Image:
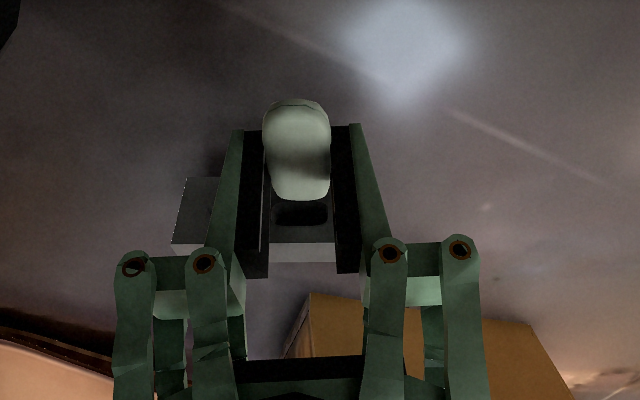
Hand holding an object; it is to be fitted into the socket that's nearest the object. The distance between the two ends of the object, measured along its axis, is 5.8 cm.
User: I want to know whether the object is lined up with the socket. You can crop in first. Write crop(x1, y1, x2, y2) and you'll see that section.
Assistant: crop(220, 60, 430, 270)
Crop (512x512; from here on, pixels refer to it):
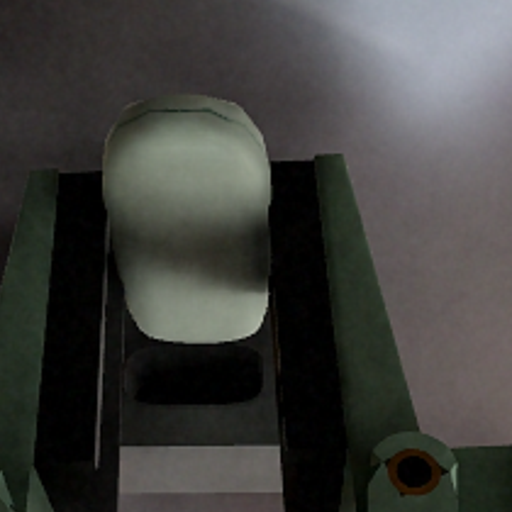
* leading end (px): (202, 334)
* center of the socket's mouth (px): (194, 374)
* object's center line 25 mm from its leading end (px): (194, 255)
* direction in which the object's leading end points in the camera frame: [0.01, 0.51, 0.86]
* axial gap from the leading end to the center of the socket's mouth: 6.6 mm
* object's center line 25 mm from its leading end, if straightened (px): (192, 246)
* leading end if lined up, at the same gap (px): (191, 354)
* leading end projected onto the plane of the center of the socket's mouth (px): (204, 353)

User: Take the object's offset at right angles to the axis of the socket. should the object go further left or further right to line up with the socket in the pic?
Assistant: further left

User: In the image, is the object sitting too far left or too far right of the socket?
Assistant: Right

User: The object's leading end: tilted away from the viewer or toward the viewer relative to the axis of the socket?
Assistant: away

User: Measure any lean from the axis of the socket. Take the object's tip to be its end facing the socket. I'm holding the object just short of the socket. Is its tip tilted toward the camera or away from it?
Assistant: Away from the camera.

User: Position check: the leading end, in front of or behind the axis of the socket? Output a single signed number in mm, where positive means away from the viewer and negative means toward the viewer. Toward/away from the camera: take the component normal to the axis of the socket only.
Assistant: 4.2

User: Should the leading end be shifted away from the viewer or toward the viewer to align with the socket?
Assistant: toward
